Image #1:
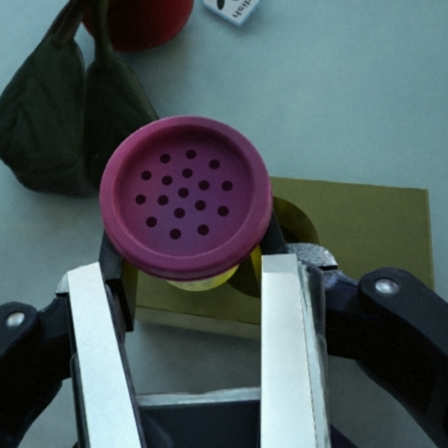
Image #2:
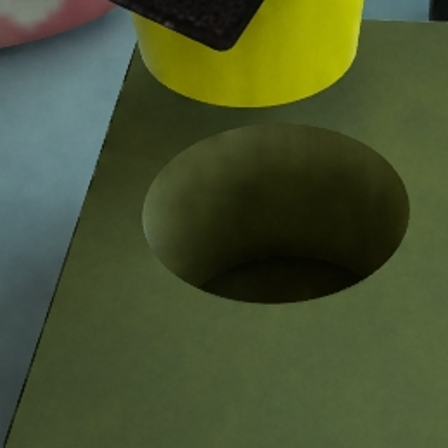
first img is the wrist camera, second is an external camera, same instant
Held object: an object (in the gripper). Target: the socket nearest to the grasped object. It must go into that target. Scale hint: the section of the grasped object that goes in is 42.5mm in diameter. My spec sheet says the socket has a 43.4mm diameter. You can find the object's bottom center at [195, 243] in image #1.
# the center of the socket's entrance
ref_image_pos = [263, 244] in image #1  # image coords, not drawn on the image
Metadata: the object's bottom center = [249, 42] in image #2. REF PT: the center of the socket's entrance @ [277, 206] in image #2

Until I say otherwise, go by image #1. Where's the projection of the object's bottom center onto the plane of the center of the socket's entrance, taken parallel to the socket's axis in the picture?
[198, 252]

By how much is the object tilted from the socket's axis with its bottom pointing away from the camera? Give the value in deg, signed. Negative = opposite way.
-1

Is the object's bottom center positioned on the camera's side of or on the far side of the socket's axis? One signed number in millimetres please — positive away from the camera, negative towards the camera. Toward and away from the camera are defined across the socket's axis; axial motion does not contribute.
-3.2

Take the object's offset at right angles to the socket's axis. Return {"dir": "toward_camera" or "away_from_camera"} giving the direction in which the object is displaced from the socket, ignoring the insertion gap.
{"dir": "toward_camera"}

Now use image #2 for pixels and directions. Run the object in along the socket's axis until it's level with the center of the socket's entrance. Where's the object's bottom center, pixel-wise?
[254, 106]

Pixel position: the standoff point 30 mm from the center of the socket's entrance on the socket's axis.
[266, 46]

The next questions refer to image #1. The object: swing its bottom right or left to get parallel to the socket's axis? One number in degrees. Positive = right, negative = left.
0

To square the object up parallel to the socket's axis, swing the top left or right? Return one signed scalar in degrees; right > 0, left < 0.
0

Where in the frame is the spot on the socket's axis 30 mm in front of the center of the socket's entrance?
[268, 221]

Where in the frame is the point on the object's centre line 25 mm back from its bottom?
[190, 222]

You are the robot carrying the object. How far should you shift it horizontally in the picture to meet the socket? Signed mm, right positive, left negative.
+26.9 mm

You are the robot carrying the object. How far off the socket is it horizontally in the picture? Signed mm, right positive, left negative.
-26.9 mm
